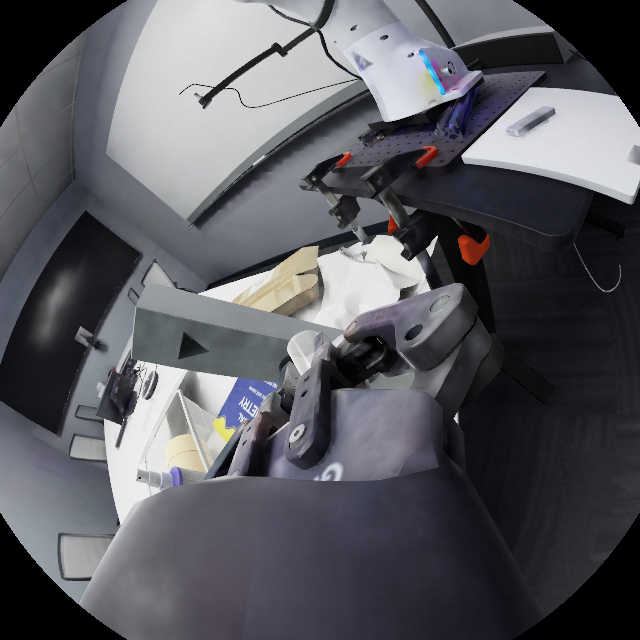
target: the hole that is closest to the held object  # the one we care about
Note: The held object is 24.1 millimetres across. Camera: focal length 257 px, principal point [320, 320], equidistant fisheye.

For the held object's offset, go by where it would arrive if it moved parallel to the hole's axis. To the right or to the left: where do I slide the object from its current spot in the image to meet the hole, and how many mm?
To the left, 12.1 mm

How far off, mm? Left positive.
-12.1 mm

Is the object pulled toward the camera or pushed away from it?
pulled

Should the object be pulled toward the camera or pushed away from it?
pushed
